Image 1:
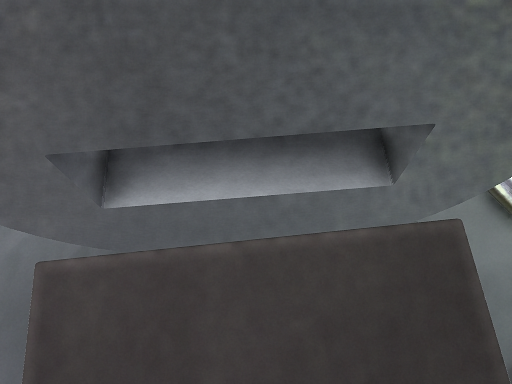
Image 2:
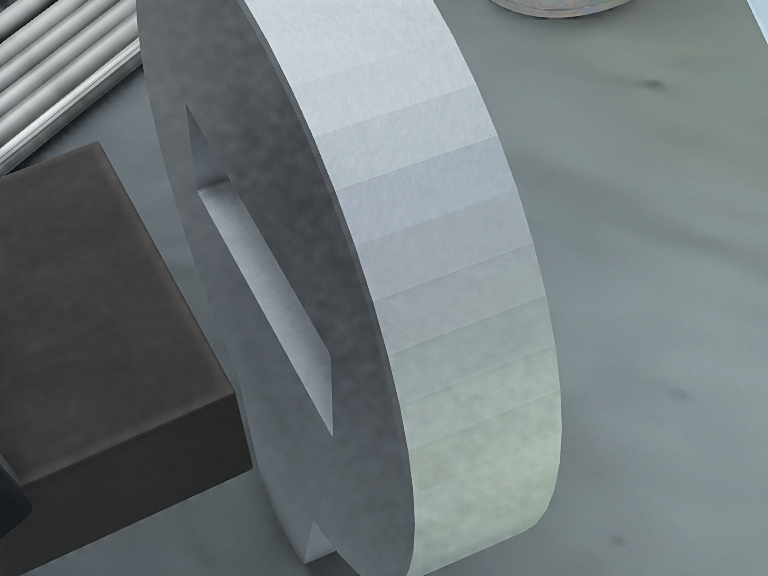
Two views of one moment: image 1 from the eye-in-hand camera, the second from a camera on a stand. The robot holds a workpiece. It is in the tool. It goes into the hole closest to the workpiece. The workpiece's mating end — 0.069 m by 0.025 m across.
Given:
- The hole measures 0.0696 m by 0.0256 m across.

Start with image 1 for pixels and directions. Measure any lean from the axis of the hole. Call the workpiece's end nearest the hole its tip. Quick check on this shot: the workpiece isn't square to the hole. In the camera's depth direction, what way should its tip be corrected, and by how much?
Away from the camera, 4°

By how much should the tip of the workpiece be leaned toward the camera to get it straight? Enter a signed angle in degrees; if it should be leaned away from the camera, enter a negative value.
-4°

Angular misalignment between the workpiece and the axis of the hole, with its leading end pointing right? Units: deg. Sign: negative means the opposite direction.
-1

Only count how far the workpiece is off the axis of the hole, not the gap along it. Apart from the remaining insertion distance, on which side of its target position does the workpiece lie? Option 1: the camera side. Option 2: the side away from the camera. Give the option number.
2

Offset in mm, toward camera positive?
-1 mm

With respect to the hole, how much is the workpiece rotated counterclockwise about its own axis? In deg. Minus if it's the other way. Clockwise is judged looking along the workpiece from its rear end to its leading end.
1

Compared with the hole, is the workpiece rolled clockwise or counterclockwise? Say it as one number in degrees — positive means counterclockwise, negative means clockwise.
1

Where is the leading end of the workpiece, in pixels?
(251, 254)

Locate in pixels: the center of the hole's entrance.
(244, 172)

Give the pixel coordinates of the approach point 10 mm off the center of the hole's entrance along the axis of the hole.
(247, 217)

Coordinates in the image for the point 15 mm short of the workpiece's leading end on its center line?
(259, 338)

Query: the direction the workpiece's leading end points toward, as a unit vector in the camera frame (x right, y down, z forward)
[-0.09, -0.93, 0.35]

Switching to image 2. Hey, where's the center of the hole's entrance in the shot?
(256, 264)

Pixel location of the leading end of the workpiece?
(173, 297)

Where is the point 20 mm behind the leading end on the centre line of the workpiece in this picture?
(73, 339)

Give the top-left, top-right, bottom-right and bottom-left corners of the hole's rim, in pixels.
(185, 102), (330, 355), (333, 438), (197, 191)

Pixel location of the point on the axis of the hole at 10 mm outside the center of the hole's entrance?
(207, 281)

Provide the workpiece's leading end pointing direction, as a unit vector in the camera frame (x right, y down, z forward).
[0.89, -0.39, 0.25]

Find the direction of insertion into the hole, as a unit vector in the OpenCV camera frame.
[0.90, -0.33, 0.29]

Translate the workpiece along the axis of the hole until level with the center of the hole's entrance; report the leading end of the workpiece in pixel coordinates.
(257, 268)

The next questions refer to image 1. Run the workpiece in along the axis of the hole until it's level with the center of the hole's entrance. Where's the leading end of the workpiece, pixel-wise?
(245, 174)

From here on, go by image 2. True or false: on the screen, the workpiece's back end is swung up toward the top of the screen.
False

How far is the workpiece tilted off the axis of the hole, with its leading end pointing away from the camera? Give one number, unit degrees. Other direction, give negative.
-2

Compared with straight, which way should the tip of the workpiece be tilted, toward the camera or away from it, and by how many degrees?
Away from the camera, 2°

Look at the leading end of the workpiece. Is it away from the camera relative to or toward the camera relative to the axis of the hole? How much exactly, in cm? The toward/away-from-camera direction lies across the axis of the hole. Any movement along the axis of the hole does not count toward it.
0.0 cm
